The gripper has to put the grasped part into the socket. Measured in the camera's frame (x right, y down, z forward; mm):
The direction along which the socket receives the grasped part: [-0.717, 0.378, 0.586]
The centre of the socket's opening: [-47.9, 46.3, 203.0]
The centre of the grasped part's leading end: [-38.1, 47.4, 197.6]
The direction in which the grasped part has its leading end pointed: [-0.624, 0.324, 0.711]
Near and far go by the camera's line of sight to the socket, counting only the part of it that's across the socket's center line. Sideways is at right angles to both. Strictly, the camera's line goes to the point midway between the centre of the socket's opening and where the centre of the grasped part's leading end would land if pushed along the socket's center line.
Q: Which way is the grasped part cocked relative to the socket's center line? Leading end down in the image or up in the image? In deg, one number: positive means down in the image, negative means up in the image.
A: -2
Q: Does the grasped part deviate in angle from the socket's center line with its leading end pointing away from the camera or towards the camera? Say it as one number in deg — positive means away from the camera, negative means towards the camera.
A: 9
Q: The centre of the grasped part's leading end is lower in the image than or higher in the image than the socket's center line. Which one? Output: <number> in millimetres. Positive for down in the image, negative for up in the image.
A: 5
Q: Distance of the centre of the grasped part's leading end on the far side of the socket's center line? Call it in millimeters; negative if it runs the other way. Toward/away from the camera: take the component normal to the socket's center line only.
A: 1
